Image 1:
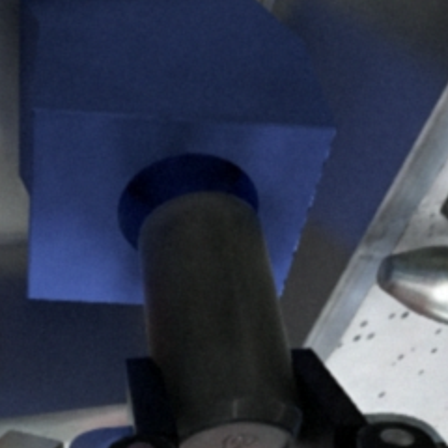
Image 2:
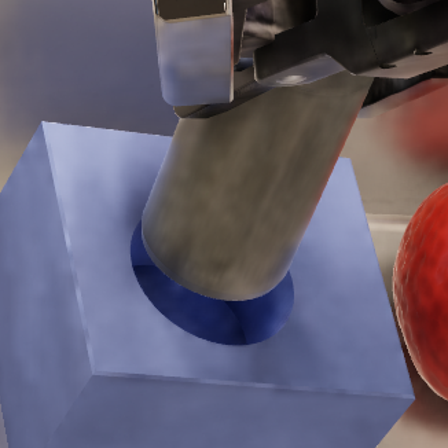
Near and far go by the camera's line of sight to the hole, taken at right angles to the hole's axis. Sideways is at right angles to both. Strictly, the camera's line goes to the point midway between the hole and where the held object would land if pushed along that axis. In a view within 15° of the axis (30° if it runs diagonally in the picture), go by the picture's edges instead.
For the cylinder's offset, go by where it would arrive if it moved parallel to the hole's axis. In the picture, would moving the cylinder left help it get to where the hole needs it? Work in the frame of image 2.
No
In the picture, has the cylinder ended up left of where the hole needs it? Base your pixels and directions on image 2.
Yes
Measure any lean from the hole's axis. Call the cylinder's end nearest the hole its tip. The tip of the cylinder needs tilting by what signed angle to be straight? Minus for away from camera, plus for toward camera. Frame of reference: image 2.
-6°
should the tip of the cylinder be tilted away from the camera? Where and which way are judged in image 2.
yes
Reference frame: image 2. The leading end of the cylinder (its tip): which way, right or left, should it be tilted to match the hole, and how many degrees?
Left, 9°
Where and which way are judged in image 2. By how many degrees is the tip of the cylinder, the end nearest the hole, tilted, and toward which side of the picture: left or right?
9° to the right
